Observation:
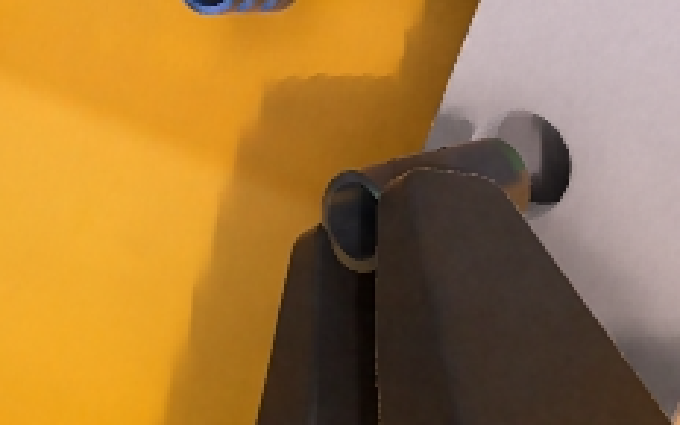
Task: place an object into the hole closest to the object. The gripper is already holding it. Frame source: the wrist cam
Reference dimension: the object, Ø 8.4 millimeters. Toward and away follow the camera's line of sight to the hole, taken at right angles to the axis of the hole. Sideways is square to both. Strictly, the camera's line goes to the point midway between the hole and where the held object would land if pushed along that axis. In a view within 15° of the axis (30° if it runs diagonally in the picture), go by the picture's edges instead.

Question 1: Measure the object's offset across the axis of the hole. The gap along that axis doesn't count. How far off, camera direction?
2 mm too close to the camera.
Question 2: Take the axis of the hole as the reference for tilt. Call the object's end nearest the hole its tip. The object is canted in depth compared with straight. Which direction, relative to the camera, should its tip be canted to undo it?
Away from the camera
